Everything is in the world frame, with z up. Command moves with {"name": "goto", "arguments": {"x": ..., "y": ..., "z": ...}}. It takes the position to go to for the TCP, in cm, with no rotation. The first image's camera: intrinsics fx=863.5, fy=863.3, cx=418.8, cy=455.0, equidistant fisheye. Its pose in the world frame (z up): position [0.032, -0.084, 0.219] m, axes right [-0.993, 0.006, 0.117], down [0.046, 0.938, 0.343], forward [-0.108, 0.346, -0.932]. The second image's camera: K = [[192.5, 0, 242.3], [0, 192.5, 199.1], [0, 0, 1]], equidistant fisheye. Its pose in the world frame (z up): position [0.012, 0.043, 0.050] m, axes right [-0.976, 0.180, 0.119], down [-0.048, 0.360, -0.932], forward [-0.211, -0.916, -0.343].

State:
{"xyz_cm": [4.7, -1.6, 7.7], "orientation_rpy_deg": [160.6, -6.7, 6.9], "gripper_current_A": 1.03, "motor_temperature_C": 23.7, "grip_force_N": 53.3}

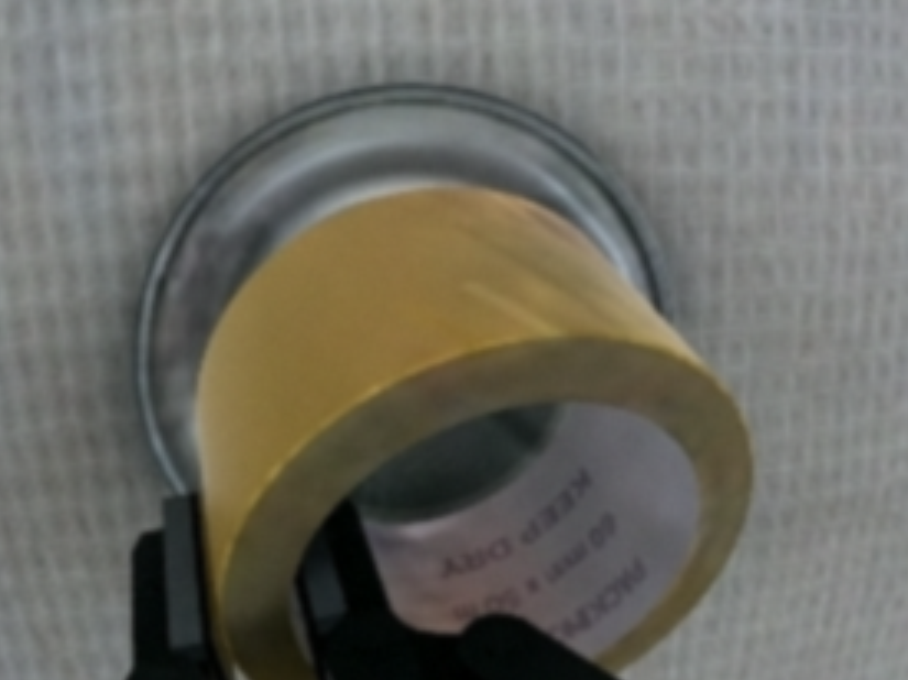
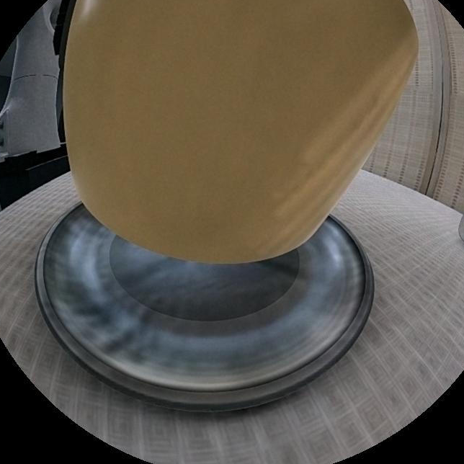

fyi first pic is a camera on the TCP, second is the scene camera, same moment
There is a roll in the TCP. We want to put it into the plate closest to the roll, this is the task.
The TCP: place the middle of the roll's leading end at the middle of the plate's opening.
{"name": "goto", "arguments": {"x": 4.6, "y": -1.5, "z": 4.9}}
